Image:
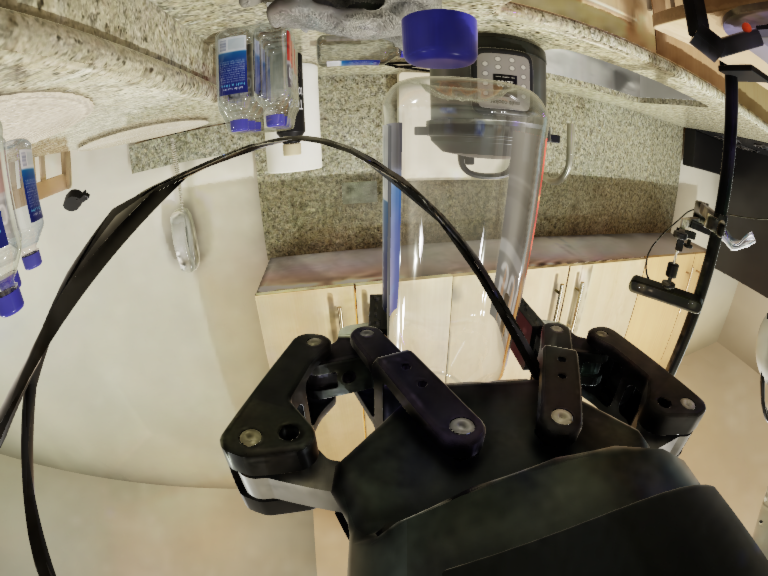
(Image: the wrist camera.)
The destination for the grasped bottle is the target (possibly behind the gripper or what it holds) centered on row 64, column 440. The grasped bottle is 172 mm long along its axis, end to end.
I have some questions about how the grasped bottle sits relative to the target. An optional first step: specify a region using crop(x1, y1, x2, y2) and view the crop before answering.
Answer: crop(290, 0, 590, 300)
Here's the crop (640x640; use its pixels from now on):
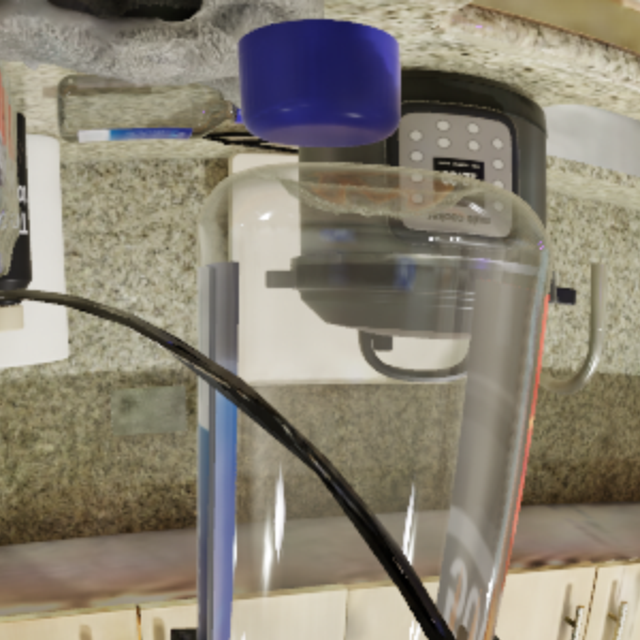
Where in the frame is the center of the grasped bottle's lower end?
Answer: (371, 177)
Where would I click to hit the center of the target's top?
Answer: (321, 137)
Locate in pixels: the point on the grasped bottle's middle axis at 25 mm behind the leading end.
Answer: (366, 306)
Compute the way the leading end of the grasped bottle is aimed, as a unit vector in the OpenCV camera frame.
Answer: [0.00, -0.88, -0.48]
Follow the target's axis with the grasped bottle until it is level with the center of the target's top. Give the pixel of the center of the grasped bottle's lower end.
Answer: (370, 130)
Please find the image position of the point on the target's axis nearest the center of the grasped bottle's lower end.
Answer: (323, 182)
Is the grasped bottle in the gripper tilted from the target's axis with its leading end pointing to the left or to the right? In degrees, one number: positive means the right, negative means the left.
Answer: +3
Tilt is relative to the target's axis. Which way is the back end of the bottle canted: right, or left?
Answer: It's canted left.
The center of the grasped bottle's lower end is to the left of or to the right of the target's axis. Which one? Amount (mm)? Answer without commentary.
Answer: 9 mm right
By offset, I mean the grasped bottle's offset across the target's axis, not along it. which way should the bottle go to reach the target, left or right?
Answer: left
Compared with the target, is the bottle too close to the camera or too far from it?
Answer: Too close
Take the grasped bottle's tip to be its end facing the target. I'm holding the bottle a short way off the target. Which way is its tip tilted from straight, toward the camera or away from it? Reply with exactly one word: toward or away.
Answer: toward
